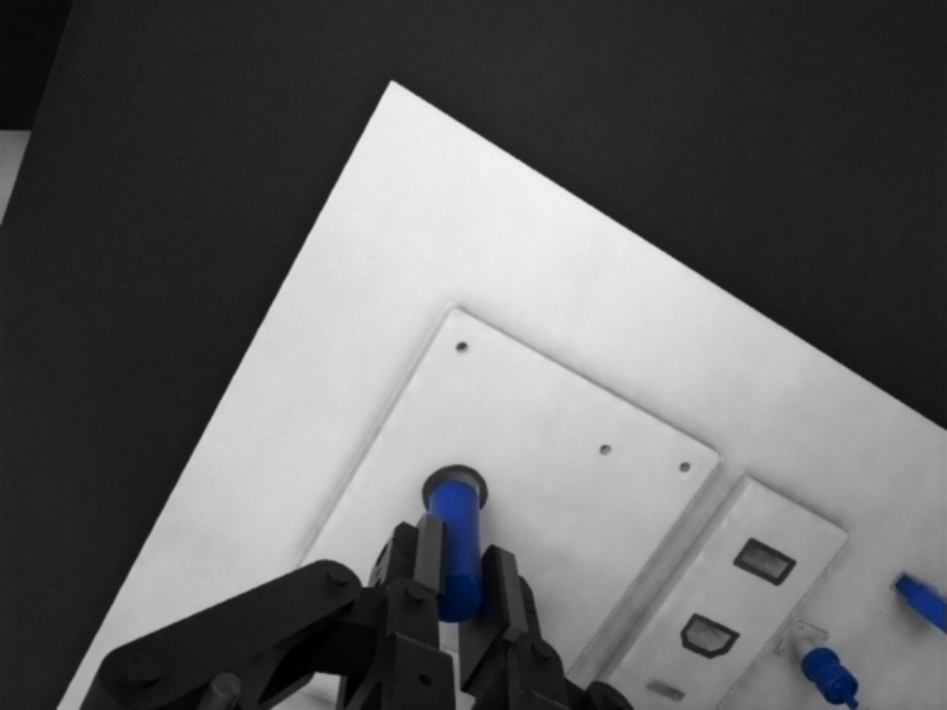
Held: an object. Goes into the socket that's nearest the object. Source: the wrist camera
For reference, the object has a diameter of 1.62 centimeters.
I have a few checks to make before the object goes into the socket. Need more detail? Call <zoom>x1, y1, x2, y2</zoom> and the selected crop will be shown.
<zoom>370, 460, 540, 630</zoom>
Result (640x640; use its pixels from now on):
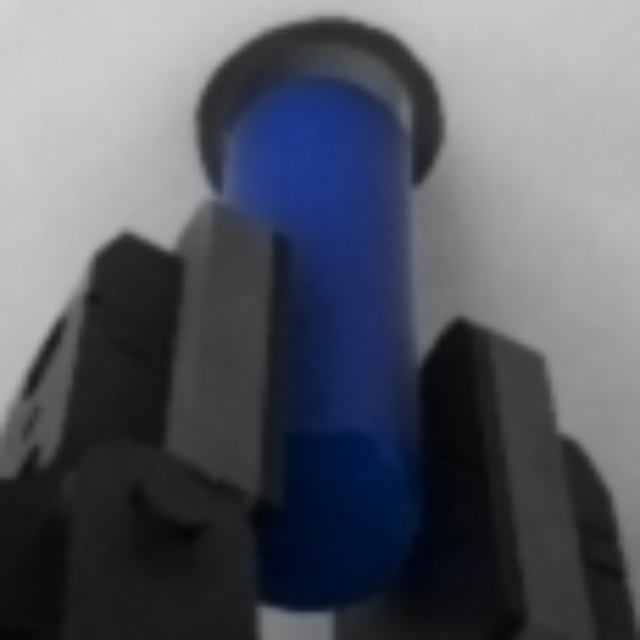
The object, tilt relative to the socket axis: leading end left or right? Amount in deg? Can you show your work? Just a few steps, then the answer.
Leading end at [318, 156]
30 mm back along its center line: [312, 361]
If it were straight, that would be at [358, 349]
The difference has a component of 47.5 px left
At about 13.04 px/mm, that's 47.5 / 13.04 = 3.6 mm
Its tail end leans asin(3.6 / 30) = 7° that way, so its leading end points right
Final answer: Right, 7°
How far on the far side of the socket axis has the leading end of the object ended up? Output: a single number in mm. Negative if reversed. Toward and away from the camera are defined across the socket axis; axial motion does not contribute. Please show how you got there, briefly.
Leading end at [318, 156], socket at [318, 129]
Gap along the axis ≈ 4.0 mm
Pushed straight in, it lands at [314, 134]
Its miss has a component of 3.8 px away from the camera
Scale that way ≈ 9.97 px/mm
Offset = 3.8 / 9.97 = 0.4 mm
Final answer: 0.4
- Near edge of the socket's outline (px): [300, 44]
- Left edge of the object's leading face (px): [227, 171]
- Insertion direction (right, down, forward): [-0.13, -0.30, 0.95]
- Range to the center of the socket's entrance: 24.0 cm
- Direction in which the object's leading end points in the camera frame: [-0.01, -0.33, 0.94]
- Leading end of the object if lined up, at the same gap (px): [322, 152]
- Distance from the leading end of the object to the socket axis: 0.6 mm
